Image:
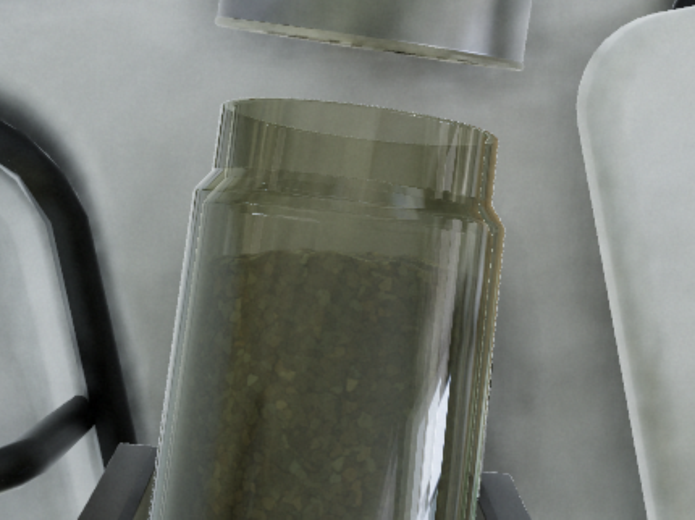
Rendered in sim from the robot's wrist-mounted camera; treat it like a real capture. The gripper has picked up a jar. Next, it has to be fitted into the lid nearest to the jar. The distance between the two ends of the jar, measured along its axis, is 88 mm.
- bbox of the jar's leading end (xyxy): [221, 95, 498, 144]
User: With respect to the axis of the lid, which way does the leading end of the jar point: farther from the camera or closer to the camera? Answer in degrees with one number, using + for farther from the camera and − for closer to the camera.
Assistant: 11
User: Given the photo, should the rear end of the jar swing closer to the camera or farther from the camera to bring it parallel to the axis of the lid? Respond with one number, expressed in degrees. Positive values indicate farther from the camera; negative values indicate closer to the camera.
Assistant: 11
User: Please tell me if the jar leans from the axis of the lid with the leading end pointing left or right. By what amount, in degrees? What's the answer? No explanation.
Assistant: left, 1°
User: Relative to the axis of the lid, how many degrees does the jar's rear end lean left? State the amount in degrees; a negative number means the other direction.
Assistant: -1
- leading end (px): (360, 122)
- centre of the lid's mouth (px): (368, 46)
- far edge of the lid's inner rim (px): (368, 48)
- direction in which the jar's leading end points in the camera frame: [0.11, -0.99, 0.12]
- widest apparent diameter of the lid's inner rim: 280 px
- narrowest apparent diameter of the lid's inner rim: 6 px
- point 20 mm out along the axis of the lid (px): (350, 180)
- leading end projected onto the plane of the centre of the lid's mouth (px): (371, 46)
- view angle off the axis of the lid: 89°
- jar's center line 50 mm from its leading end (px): (318, 473)
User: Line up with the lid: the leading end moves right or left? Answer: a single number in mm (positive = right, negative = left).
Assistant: -0.4
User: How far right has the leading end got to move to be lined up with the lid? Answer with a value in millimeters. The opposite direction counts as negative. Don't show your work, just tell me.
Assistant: -0.4
